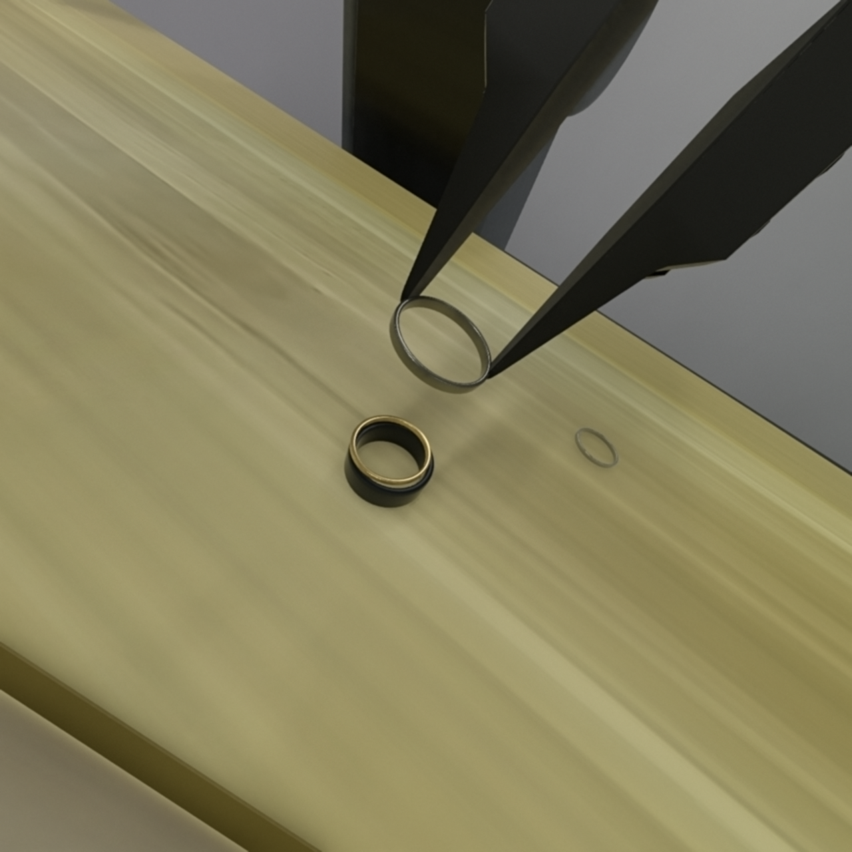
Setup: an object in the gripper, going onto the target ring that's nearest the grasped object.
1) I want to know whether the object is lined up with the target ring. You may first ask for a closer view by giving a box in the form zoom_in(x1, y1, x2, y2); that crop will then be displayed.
zoom_in(220, 240, 550, 570)
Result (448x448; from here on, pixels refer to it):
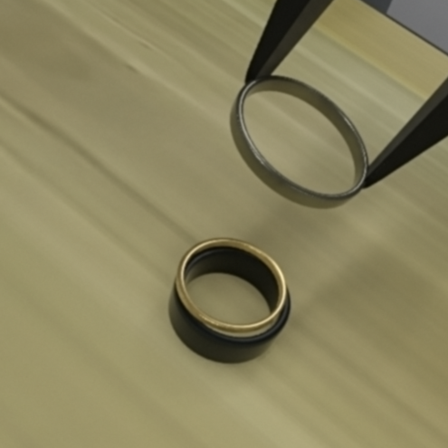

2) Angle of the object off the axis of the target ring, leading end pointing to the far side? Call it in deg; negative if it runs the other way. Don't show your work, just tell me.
7

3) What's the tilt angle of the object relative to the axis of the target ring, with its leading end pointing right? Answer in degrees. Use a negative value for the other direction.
-12

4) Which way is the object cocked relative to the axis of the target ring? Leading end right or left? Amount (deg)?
12 deg left

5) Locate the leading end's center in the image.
(298, 145)

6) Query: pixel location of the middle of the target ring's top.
(234, 279)

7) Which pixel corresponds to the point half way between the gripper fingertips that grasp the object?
(302, 141)

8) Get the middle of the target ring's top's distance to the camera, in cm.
8.4 cm

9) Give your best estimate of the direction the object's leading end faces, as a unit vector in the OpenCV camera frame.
[-0.48, 0.45, 0.75]

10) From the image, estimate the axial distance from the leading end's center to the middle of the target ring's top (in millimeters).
32

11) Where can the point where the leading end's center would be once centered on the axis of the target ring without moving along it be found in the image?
(296, 145)

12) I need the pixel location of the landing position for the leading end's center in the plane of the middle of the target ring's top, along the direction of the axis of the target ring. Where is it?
(236, 279)

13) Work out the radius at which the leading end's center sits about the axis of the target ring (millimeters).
0
